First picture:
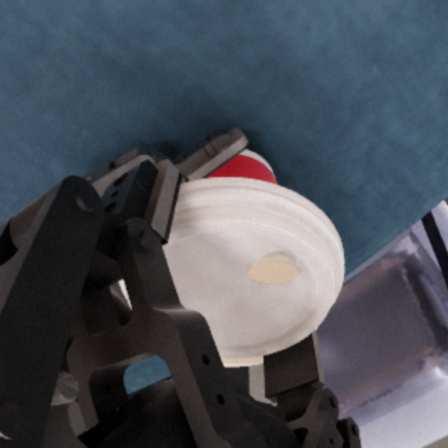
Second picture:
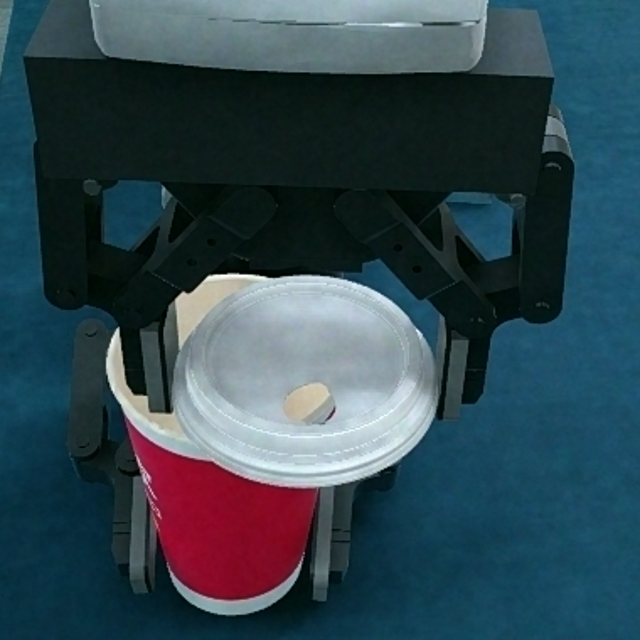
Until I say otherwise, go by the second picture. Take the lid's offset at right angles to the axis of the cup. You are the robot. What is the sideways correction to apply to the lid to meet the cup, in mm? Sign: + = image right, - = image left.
-24.1 mm
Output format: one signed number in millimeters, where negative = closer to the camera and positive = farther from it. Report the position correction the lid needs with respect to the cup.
19.8
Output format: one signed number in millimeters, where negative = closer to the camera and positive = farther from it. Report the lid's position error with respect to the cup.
-19.8
